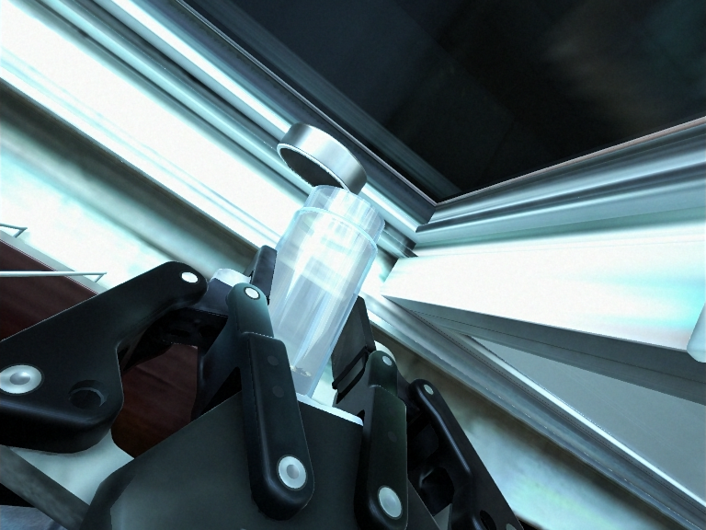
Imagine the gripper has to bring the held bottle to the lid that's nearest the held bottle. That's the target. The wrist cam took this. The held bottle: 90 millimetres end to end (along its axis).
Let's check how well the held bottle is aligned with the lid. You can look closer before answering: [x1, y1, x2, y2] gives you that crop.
[180, 130, 480, 430]
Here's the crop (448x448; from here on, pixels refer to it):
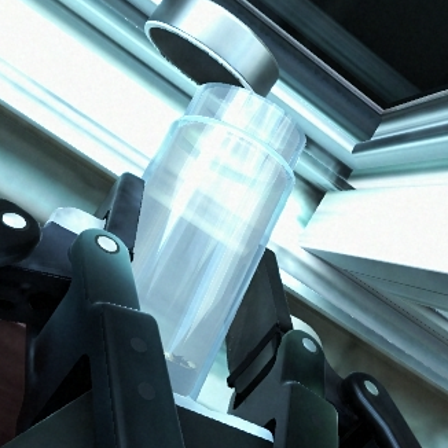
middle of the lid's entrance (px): (201, 69)
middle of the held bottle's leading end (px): (250, 119)
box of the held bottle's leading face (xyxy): [196, 82, 306, 151]
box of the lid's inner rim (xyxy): [148, 26, 253, 107]
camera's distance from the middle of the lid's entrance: 18.3 cm
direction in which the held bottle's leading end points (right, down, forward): [0.41, -0.87, 0.27]
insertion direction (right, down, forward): [0.55, -0.83, 0.11]
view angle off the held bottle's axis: 67°
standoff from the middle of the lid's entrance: 5.3 mm
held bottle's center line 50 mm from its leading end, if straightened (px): (161, 251)
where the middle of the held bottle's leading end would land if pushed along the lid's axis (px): (259, 106)
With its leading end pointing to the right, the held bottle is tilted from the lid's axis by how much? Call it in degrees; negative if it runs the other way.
-7
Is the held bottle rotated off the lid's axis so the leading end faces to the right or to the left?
left
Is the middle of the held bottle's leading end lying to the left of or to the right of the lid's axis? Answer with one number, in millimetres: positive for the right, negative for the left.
21.8
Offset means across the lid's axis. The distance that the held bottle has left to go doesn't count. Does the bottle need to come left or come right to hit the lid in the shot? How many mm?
Left, 21.8 mm
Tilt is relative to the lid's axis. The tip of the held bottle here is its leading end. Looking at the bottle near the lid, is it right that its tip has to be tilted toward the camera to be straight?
Yes
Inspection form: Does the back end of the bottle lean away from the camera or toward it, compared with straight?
The back end leans 11° toward the camera.
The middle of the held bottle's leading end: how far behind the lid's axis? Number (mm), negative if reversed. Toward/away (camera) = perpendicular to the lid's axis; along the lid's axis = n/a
-5.4
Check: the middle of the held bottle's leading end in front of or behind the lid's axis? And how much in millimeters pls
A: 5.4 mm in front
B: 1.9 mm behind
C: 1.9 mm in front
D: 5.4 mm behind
A
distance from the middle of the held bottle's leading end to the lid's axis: 22.5 mm
